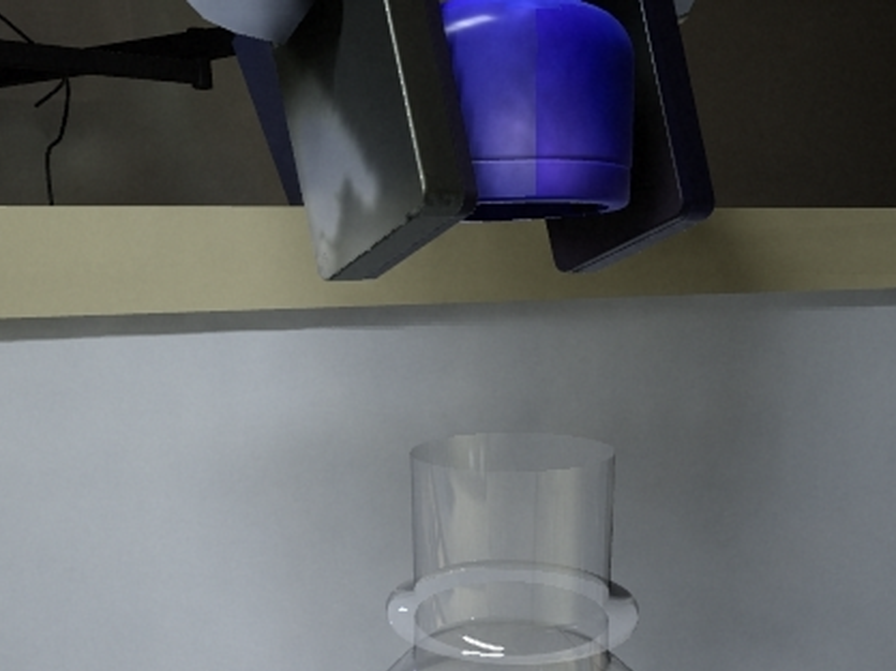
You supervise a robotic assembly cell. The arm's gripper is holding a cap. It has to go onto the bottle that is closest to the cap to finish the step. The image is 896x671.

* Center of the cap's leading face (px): (494, 213)
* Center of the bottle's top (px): (510, 589)
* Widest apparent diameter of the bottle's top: 231 px
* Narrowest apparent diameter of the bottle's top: 81 px
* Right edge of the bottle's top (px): (627, 590)
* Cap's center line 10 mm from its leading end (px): (494, 120)
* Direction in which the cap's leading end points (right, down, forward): [0.03, 0.96, 0.27]
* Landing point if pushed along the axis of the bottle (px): (494, 585)
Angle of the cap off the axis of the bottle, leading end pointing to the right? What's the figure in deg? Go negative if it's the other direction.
0
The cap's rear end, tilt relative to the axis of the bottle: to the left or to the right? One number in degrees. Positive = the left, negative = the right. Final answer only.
0
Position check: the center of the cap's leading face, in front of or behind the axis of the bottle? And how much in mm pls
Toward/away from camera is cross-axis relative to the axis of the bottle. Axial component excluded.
1 mm behind
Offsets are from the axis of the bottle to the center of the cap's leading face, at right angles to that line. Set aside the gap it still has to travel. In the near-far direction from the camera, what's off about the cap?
It's too far from the camera.
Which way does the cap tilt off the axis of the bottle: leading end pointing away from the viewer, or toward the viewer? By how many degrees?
0 degrees
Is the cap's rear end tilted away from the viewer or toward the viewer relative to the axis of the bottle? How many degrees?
0 degrees
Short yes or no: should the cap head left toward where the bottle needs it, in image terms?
No
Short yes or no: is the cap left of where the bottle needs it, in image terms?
Yes
